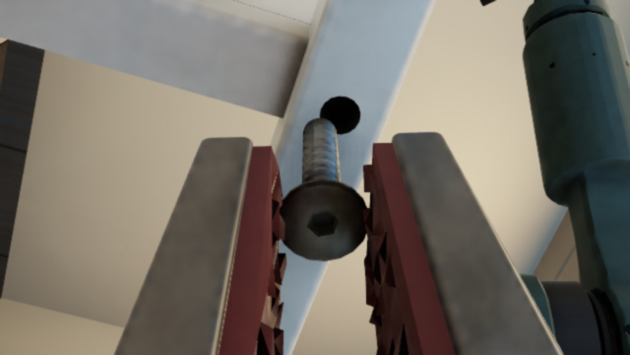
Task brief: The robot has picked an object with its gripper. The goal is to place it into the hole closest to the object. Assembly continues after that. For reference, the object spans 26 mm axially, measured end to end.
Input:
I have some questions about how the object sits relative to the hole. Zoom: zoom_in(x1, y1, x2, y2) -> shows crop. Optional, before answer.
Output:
zoom_in(220, 30, 420, 230)
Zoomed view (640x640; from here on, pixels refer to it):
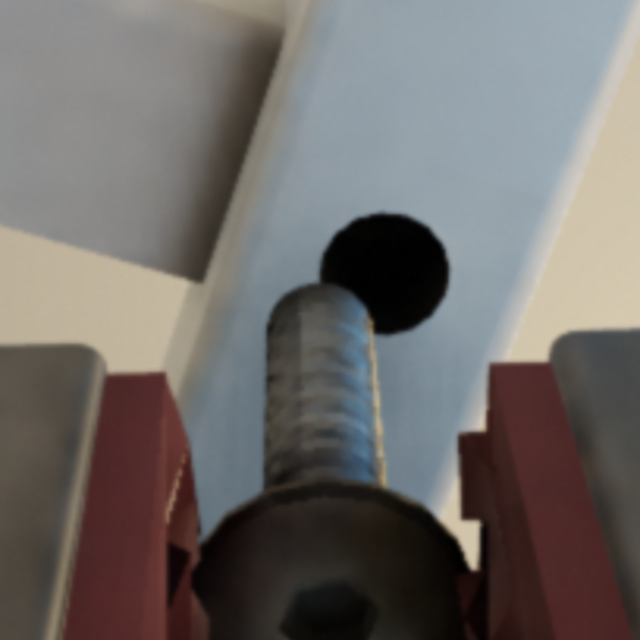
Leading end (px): (319, 327)
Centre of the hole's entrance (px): (384, 275)
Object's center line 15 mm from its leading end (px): (324, 478)
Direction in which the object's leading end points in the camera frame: [-0.01, -0.45, 0.89]
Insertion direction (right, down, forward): [-0.02, -0.46, 0.89]
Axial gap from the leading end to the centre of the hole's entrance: 8.3 mm
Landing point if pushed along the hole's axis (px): (315, 258)

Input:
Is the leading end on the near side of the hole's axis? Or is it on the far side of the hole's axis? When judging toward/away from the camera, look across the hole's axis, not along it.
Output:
Near side

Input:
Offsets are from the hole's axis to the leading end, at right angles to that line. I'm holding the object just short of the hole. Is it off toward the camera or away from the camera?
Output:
It's off toward the camera.
